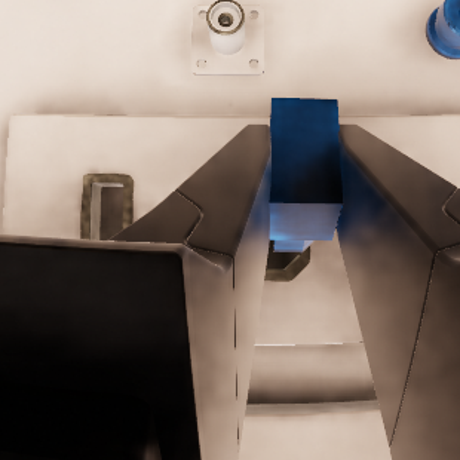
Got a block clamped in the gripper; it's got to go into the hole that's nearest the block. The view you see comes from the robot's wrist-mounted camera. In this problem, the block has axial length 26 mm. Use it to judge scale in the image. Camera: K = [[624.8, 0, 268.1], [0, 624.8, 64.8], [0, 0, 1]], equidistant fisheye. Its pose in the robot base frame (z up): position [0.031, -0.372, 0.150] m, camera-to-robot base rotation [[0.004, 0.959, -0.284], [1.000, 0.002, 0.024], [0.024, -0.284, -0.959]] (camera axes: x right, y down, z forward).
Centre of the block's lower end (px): (296, 212)
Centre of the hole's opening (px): (277, 228)
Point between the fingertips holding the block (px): (296, 151)
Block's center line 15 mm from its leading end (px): (301, 177)
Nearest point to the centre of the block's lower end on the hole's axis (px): (279, 227)
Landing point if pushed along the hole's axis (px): (294, 214)

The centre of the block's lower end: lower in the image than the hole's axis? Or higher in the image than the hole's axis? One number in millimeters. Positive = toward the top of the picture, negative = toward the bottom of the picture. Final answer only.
3.0

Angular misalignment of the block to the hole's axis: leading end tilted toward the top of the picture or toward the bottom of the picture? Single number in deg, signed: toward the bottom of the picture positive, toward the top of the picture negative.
23

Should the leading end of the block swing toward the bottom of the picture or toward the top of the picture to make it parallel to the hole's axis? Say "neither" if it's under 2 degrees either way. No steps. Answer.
Up

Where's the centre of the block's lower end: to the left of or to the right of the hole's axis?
Right

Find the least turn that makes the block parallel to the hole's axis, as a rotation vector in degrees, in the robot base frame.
[0, 23, 0]

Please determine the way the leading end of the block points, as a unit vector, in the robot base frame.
[0.38, 0.00, -0.92]

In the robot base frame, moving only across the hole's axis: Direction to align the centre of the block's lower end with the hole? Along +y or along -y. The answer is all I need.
-y
